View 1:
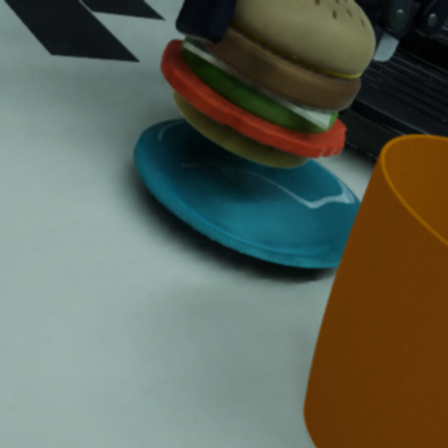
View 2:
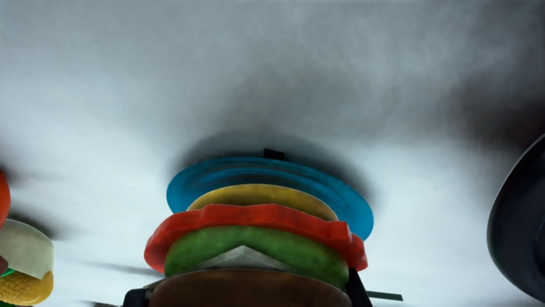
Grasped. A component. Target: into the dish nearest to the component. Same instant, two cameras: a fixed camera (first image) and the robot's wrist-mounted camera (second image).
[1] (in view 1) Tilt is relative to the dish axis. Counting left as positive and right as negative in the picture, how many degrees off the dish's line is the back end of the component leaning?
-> -5°
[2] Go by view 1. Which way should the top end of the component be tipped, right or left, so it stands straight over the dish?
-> It should be tipped left.
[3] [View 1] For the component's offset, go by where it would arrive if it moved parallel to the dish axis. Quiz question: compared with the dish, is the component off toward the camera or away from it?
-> Away from it
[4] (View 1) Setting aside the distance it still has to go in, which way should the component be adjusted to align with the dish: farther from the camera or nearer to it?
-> Nearer
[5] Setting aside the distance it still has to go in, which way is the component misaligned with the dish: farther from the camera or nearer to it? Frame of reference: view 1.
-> Farther
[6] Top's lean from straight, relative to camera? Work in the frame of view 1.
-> 5° away from the camera.
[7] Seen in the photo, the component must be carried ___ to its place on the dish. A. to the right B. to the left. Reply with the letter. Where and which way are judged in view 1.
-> A
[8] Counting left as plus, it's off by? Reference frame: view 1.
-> 15.6 mm
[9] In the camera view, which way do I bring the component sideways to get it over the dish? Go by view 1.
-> To the right
